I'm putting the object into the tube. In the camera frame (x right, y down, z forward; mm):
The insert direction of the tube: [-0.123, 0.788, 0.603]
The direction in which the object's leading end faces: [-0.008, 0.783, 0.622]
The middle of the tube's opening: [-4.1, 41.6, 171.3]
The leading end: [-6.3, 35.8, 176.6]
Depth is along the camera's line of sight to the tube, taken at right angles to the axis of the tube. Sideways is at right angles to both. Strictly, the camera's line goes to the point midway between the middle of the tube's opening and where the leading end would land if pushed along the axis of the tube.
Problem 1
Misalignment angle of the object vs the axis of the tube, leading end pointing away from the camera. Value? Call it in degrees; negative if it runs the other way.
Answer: 1.7

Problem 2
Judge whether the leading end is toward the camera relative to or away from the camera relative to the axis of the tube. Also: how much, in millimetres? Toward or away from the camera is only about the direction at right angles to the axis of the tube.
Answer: away, 7.5 mm

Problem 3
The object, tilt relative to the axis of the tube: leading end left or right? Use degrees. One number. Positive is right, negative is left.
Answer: 6.5

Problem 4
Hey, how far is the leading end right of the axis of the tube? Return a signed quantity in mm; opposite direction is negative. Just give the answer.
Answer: -3.1
